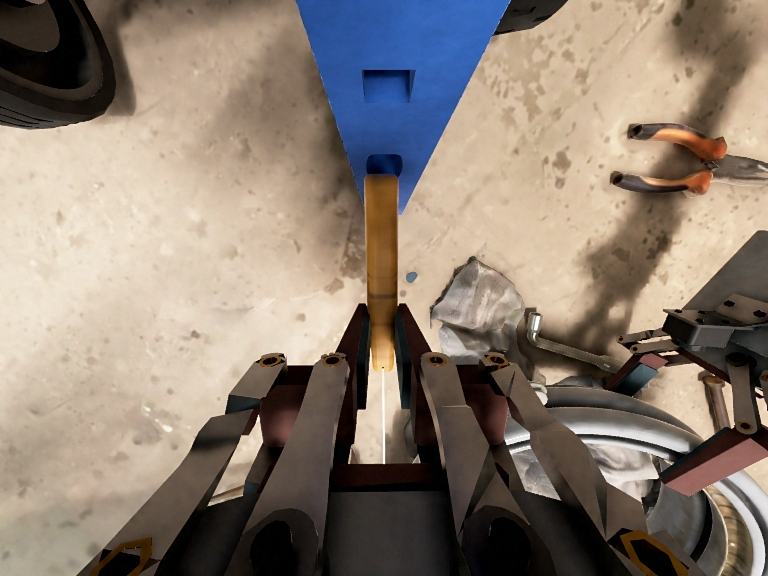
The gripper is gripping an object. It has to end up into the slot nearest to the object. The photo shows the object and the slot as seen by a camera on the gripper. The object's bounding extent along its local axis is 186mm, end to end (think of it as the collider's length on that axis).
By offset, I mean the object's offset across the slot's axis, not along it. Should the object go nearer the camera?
No
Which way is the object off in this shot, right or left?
It's off to the left.
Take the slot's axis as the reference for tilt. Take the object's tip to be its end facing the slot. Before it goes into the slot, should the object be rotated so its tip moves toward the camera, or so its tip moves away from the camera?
It should be rotated so its tip moves away from the camera.
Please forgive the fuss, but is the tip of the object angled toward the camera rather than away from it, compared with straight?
Yes
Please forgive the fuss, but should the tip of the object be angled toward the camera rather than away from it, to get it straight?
No
